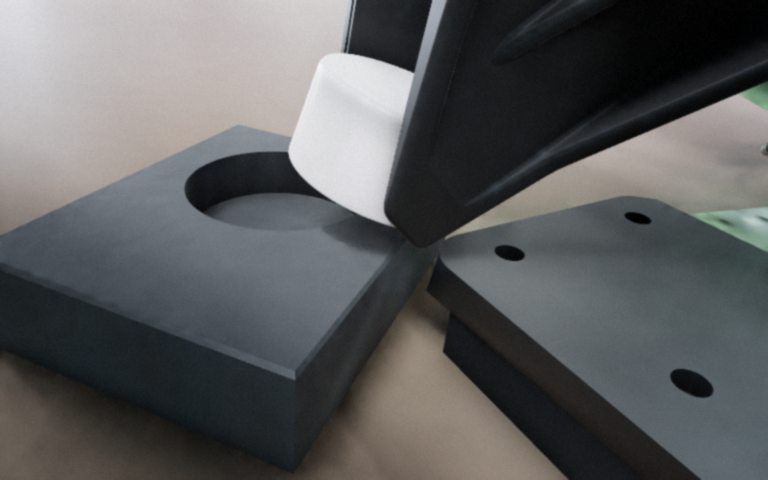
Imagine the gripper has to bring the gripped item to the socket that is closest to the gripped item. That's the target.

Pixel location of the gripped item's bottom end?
(378, 180)
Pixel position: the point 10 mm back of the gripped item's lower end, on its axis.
(396, 138)
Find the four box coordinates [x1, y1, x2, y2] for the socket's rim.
[184, 151, 370, 230]
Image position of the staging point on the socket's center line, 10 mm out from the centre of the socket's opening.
(280, 144)
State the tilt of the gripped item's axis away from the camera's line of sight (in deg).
69°
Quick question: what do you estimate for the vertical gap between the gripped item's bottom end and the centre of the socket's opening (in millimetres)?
7.8 mm
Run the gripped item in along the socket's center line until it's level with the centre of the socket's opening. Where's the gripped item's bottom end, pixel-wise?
(375, 213)
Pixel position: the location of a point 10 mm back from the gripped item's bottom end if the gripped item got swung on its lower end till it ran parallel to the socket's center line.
(382, 135)
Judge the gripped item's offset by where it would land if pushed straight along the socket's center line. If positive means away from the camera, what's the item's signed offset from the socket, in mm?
-11.2 mm
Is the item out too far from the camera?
No
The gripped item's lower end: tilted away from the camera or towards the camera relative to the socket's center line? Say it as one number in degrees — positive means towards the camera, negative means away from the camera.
0
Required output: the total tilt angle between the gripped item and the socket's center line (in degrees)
16°
